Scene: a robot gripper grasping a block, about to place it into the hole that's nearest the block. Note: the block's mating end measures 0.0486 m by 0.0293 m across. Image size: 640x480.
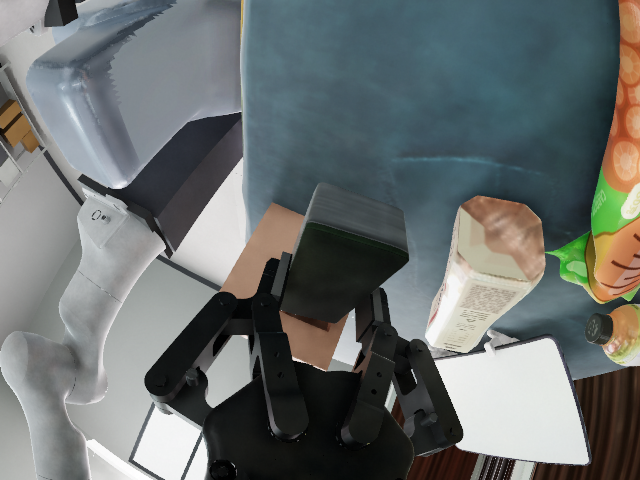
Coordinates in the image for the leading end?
(309, 300)
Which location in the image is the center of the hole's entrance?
(306, 302)
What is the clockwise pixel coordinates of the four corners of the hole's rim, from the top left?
(285, 273), (341, 298), (328, 332), (269, 306)
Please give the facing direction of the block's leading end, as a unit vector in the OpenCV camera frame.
[-0.26, 0.51, 0.82]
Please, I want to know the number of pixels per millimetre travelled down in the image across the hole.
1.2
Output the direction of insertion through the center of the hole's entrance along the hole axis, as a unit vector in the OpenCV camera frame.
[-0.21, 0.45, 0.87]
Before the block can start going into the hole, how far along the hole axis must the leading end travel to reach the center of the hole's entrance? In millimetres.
Unclear from this far: roughly 0 to 19 mm. A closer look would help.
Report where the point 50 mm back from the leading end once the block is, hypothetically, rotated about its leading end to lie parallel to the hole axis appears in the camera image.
(323, 279)
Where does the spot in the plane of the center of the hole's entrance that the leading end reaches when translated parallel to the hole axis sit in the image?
(307, 302)
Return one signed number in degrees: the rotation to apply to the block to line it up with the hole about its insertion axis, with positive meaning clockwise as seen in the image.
9.8
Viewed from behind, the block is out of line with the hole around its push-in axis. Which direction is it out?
Counterclockwise
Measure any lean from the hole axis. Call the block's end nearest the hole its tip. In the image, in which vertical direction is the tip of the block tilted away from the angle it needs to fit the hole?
Down
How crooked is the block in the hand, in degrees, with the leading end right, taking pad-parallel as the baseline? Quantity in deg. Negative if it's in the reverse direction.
-0.1
